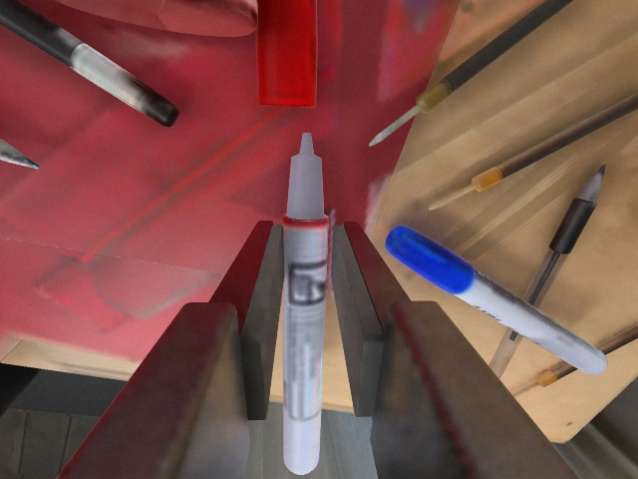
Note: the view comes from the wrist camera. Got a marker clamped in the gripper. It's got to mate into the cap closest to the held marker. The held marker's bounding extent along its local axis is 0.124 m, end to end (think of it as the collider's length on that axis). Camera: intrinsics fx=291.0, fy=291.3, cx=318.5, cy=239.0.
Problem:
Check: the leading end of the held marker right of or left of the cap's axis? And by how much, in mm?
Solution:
right, 6 mm
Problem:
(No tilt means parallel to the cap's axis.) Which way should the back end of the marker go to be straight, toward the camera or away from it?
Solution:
Away from the camera, by 9°.
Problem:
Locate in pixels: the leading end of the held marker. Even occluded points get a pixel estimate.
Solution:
(307, 132)
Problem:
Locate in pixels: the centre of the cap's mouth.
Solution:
(287, 106)
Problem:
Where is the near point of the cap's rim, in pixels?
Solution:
(286, 106)
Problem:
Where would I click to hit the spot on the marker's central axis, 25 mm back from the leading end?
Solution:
(304, 217)
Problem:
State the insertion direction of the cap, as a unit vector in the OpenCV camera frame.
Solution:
[0.05, -0.91, -0.42]
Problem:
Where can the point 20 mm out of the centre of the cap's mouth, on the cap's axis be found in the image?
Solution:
(287, 176)
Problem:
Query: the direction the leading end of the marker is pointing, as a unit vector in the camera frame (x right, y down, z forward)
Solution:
[0.04, -0.96, -0.27]
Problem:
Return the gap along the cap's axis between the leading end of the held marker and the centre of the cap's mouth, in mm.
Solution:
7 mm
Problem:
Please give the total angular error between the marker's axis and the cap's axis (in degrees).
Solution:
9°
